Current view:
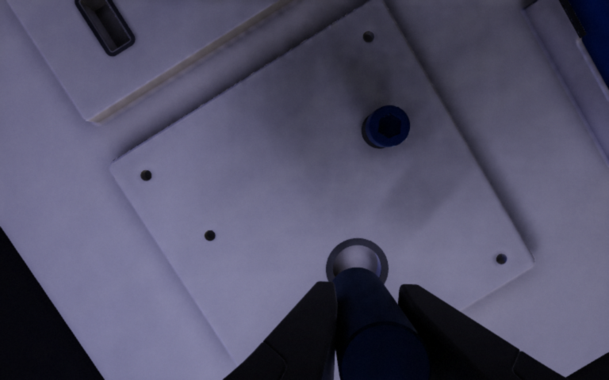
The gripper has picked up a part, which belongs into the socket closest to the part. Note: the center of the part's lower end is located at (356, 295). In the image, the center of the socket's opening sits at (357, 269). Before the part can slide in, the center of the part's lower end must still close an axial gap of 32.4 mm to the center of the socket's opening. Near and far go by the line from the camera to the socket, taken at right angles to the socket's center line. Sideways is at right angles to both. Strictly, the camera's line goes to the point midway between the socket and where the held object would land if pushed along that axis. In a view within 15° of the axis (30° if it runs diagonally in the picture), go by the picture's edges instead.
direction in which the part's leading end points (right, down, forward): [0.01, -0.02, 1.00]
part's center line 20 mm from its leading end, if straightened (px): (367, 321)
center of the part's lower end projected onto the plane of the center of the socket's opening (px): (344, 267)

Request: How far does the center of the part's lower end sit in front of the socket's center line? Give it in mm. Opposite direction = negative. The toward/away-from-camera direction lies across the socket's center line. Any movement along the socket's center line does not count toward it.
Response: 2.5

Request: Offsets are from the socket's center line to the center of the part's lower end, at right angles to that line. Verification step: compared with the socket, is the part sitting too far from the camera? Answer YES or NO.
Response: NO

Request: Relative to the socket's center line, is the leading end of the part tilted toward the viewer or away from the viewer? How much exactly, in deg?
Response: 3.3° away

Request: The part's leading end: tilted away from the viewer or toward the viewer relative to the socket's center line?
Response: away

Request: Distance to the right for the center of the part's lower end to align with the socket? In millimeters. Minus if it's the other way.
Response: 3.7

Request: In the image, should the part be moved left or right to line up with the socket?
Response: Right
